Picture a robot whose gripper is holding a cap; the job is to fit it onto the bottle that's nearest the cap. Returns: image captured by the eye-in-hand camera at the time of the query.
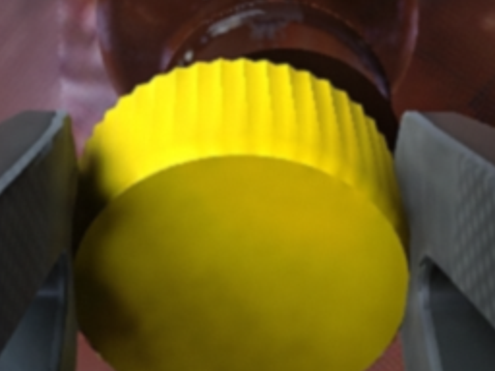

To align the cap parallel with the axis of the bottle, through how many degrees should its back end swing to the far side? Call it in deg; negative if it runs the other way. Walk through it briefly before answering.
If it were straight, the cap would be seen about 26° from end-on
It's seen about 36° from end-on
Its back end leans 36 - 26 = 10° to the far side, so its leading end points to the near side
Answer: -10

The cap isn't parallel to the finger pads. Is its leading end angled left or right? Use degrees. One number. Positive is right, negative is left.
0

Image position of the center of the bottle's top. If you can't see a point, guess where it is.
(280, 162)

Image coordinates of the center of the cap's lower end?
(233, 198)

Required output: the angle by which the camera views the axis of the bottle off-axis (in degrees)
25

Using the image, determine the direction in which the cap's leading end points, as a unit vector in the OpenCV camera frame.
[0.07, -0.52, 0.85]

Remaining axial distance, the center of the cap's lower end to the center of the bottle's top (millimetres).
8.5 mm

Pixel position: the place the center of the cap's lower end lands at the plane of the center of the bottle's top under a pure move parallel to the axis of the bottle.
(230, 162)

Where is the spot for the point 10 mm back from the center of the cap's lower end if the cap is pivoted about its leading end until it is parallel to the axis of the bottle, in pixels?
(236, 248)
